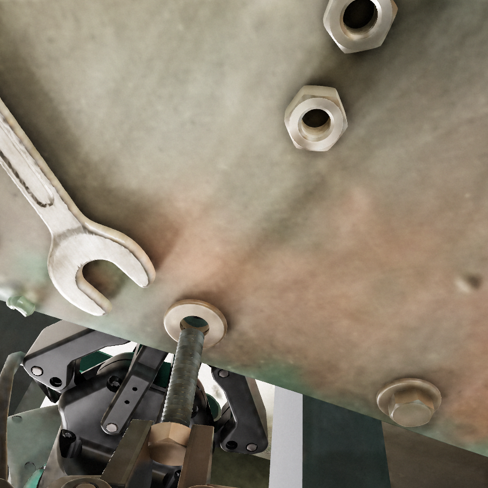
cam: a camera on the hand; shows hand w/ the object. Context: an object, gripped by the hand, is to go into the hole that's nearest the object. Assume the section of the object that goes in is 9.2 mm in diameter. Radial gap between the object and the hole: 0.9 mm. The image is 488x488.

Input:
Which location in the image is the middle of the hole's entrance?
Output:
(194,326)

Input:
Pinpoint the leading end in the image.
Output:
(192,334)

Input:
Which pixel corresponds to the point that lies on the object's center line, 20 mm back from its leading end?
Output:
(183,380)

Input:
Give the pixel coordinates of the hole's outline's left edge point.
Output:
(179,322)

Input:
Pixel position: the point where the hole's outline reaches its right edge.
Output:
(209,330)

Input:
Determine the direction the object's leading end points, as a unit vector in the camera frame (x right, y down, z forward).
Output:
[0.10, -0.67, 0.73]

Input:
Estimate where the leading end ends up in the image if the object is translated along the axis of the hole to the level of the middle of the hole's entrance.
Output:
(194,325)

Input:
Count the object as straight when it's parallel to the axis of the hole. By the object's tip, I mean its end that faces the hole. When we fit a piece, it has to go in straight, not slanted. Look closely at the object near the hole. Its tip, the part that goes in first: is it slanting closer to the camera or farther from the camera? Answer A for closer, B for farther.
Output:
A

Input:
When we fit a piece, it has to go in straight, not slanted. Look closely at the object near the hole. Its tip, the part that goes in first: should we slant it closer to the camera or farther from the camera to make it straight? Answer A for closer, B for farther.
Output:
B

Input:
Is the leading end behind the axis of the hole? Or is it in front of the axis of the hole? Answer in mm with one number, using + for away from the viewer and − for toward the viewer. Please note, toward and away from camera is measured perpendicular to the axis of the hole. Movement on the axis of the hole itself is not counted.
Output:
-0.7

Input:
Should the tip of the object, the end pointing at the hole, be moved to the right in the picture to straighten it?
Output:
Yes
